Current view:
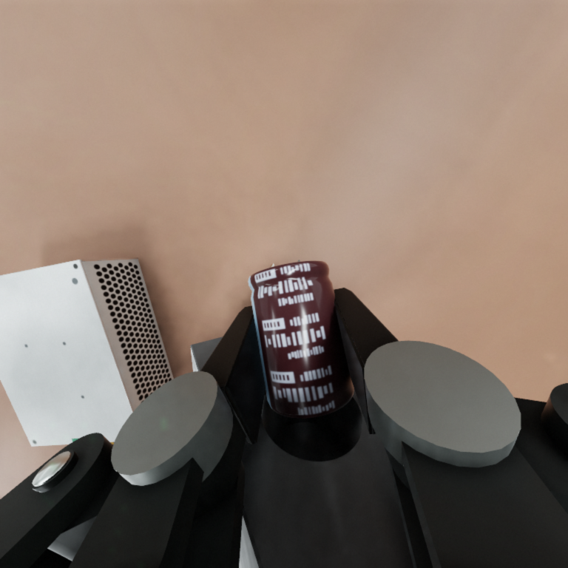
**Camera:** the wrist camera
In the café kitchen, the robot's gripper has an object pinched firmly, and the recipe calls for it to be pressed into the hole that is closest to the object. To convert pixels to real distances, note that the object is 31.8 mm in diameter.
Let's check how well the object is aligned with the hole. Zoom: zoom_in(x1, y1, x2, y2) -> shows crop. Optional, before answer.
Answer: zoom_in(140, 140, 480, 480)
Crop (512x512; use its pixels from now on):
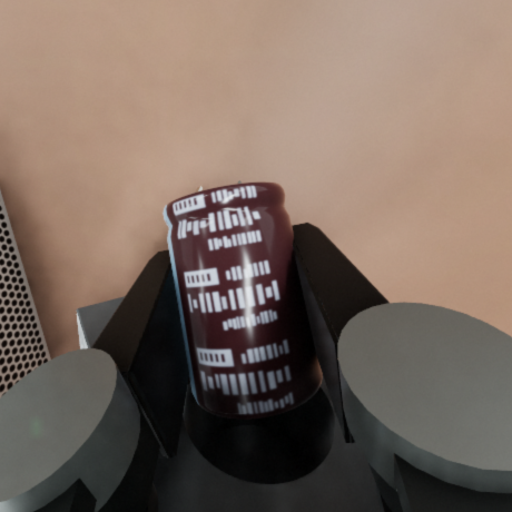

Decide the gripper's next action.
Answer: Swing the object's back end 12° right and 15° to the near side, pivoting on its leading end. Then push it straight in.
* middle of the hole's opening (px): [256, 401]
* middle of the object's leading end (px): [256, 380]
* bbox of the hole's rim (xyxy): [182, 352, 335, 484]
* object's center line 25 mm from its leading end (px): [237, 278]
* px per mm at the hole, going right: 4.1
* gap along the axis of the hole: 6 mm
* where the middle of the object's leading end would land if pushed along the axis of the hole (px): [256, 400]
